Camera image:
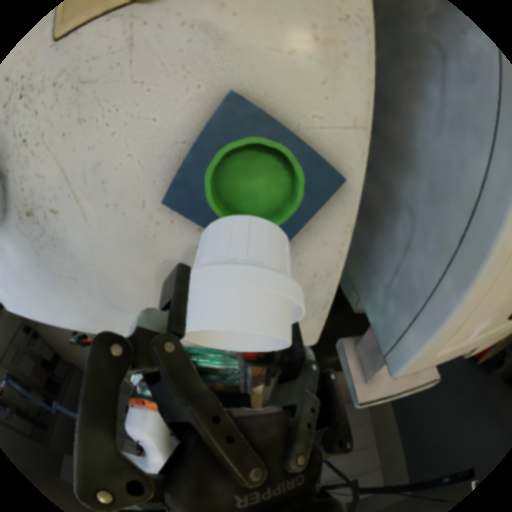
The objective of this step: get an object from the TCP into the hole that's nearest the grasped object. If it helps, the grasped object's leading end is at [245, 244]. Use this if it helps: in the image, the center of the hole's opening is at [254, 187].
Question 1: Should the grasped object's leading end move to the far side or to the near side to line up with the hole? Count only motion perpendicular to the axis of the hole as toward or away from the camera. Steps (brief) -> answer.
Leading end at [245, 244], hole at [254, 187]
Gap along the axis ≈ 23.4 mm
Pushed straight in, it lands at [246, 227]
Its miss has a component of 40.4 px to the far side
Scale that way ≈ 1.27 px/mm
Offset = 40.4 / 1.27 = 31.8 mm
So: near side
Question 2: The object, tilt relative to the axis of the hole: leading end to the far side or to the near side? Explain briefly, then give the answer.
If it were straight, the object would be seen about 33° from end-on
It's seen about 54° from end-on
Its rear end leans 54 - 33 = 21° to the far side, so its leading end points to the near side
So: near side
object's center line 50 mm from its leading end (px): [238, 317]
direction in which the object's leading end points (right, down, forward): [0.05, -0.83, 0.55]
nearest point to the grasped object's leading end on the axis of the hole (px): [254, 199]
